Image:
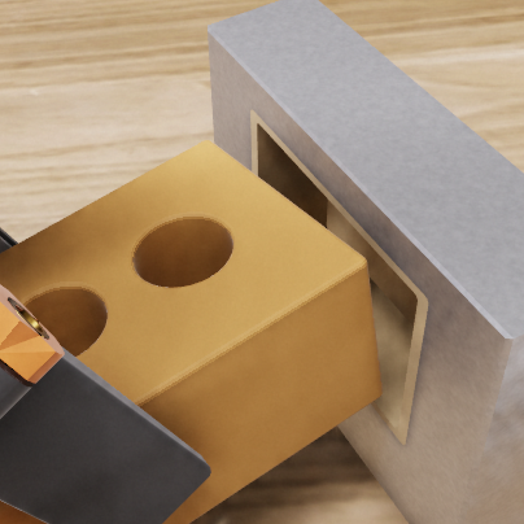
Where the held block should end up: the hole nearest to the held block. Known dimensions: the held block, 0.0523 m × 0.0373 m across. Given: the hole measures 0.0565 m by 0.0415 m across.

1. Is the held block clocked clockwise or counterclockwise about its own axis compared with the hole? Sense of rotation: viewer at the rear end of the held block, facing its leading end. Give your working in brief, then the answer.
Across its leading end, its midline runs from x=223, y=202 to x=379, y=331
Matched to the hole, that would run from x=221, y=191 to x=379, y=342
So it's rolled about 7° counterclockwise
Final answer: counterclockwise
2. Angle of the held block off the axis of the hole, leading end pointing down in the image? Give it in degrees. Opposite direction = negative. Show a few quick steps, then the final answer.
Leading end at x=293, y=260
30 mm back along its center line: x=171, y=334
If it were straight, that would be at x=161, y=315
The difference has a component of 21.4 px down in the image
At about 5.09 px/mm, that's 21.4 / 5.09 = 4.2 mm
Its rear end leans asin(4.2 / 30) = 8° that way, so its leading end points up in the image
Final answer: -8
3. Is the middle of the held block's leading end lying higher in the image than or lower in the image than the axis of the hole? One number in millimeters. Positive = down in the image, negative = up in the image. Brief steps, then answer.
Leading end at x=293, y=260, hole at x=325, y=272
Gap along the axis ≈ 6.1 mm
Pushed straight in, it lands at x=319, y=249
Its miss has a component of 23.6 px up in the image
Scale that way ≈ 4.87 px/mm
Offset = 23.6 / 4.87 = 4.8 mm
Final answer: -4.8
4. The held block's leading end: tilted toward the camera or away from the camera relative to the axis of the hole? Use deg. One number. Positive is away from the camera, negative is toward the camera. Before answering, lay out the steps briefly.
If it were straight, the held block would be seen about 69° from end-on
It's seen about 69° from end-on
Its rear end leans 69 - 69 = 0°
Final answer: 0
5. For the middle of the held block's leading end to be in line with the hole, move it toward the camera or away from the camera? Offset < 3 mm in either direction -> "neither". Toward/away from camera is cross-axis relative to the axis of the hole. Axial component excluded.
neither
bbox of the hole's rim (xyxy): [256, 121, 418, 431]
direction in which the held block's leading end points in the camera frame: [0.85, -0.48, 0.23]
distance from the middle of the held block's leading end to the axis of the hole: 5.3 mm
